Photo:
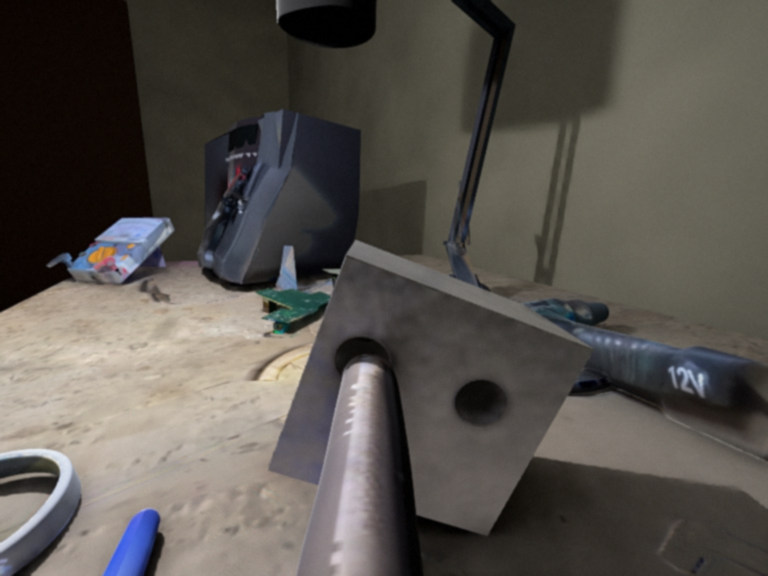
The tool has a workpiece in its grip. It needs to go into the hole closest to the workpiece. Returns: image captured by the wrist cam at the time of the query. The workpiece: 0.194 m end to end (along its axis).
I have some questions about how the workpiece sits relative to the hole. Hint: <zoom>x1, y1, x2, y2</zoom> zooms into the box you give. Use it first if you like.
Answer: <zoom>200, 250, 520, 570</zoom>
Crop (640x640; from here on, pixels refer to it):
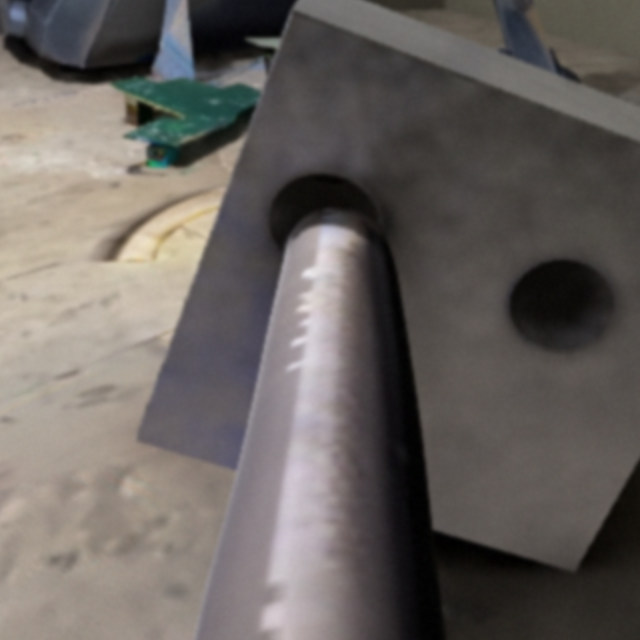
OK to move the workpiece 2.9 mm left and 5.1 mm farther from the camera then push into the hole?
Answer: Not yet. That move goes the wrong way. Swing the workpiece's back end 6° farther from the camera, pivoting on its leading end. Move the workpiece 2.9 mm left and 5.1 mm closer to the camera. Then slide it straight in.
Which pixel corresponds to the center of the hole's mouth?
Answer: (323, 224)
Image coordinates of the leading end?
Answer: (338, 254)
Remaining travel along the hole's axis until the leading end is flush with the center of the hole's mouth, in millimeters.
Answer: 1.0 mm
